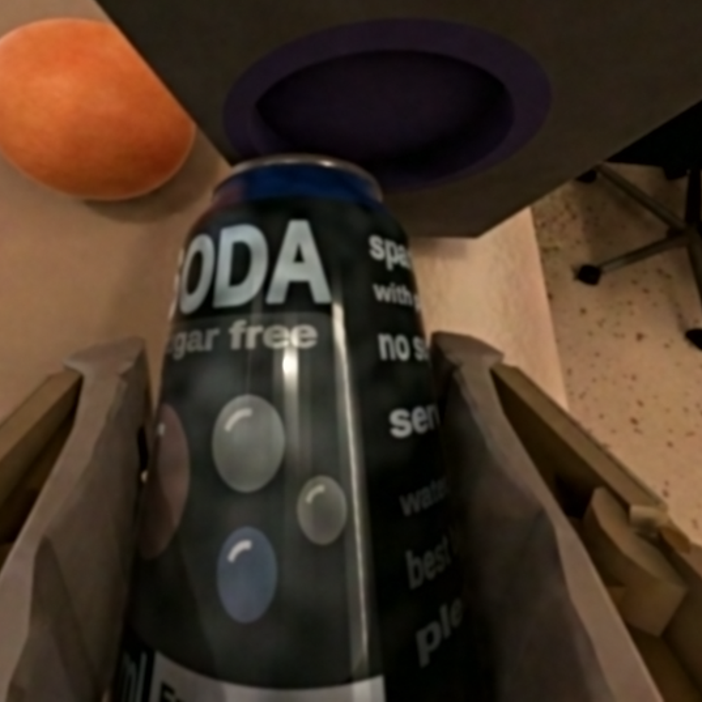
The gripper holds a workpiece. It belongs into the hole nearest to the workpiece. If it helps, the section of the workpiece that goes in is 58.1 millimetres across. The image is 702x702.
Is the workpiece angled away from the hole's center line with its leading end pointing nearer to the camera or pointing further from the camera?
further
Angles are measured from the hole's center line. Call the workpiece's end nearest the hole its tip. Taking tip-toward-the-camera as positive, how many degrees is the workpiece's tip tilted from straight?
-8 degrees
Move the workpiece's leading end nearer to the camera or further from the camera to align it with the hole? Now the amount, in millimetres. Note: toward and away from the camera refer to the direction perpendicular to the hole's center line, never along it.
29.4 mm nearer
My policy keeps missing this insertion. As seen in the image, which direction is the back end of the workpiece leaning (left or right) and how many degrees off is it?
Right, 5 degrees
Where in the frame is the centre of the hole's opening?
(370, 143)
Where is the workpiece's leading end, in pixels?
(296, 201)
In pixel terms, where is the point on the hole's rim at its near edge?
(397, 49)
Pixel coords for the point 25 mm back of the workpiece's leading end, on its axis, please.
(296, 276)
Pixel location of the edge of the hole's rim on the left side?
(250, 140)
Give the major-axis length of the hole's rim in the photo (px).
267
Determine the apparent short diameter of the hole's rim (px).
137
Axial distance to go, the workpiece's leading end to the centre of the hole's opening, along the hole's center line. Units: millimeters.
5.5 mm
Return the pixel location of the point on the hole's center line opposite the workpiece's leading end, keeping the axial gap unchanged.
(370, 164)
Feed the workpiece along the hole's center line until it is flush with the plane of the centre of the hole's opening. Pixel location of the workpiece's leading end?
(297, 185)
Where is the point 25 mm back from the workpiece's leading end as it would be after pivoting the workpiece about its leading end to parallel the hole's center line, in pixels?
(291, 278)
